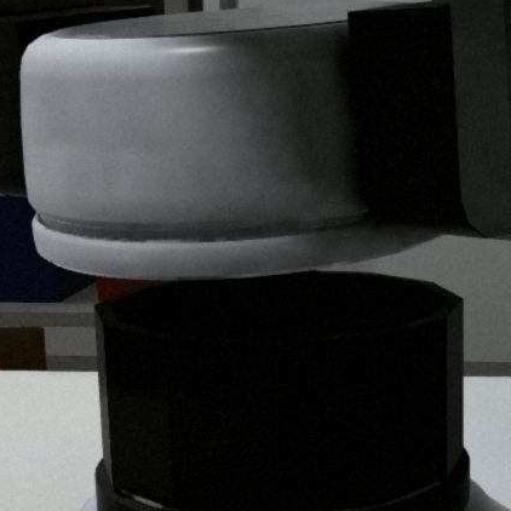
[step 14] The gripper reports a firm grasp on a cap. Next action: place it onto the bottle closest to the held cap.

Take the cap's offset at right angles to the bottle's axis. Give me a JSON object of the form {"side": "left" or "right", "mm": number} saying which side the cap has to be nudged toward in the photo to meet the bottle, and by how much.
{"side": "right", "mm": 1.8}
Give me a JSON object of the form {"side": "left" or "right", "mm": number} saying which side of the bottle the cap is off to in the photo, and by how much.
{"side": "left", "mm": 1.8}
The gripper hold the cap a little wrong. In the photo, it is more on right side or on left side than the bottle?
Left side
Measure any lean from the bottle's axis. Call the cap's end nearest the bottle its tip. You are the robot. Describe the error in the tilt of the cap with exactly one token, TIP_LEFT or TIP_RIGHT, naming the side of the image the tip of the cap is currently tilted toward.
TIP_RIGHT
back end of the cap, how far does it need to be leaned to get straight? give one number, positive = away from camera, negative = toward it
+3.8°
